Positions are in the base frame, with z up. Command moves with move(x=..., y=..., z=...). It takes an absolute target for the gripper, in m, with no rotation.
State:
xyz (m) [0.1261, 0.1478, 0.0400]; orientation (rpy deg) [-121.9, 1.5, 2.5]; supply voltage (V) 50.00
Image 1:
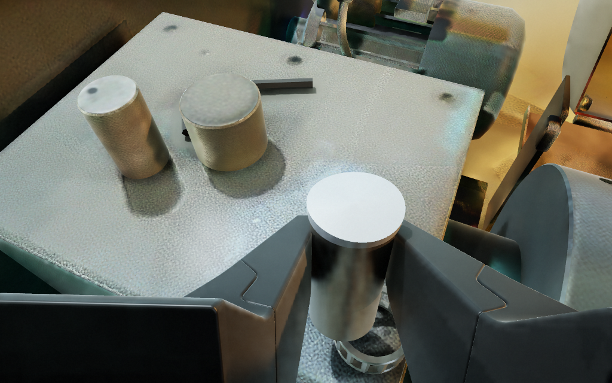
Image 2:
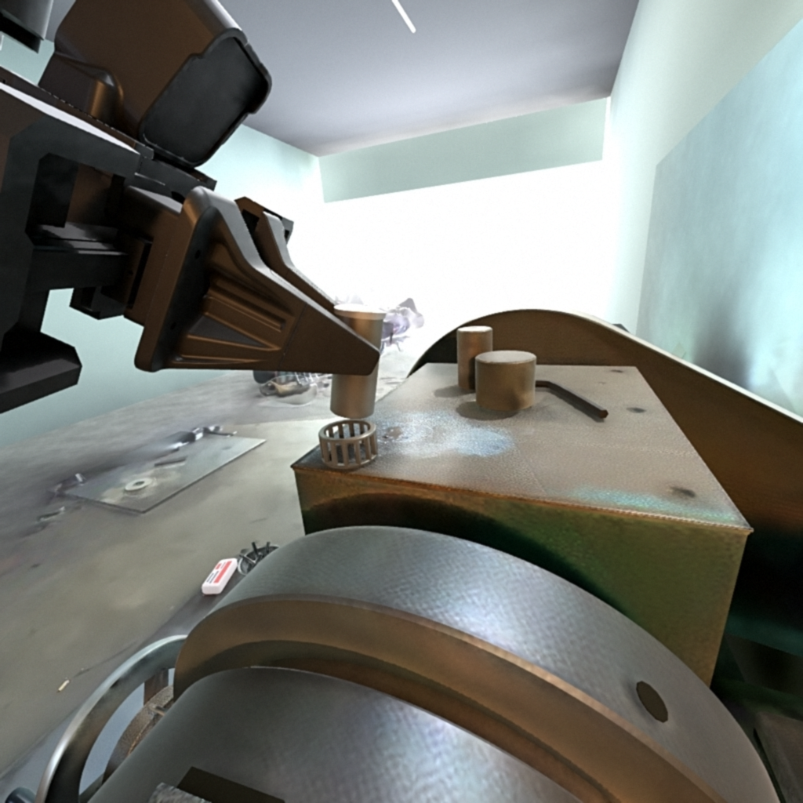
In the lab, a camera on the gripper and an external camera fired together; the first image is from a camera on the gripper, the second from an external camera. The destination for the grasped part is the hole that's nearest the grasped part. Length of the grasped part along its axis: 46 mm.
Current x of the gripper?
0.1261 m
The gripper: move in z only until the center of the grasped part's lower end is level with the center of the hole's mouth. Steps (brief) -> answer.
Now at [0.1261, 0.1478, 0.0400]
Move by [0.0000, 0.0000, -0.0046]
x: 0.1261 + 0.0000 = 0.1261
y: 0.1478 + 0.0000 = 0.1478
z: 0.0400 - 0.0046 = 0.0354
So: move(x=0.1261, y=0.1478, z=0.0354)
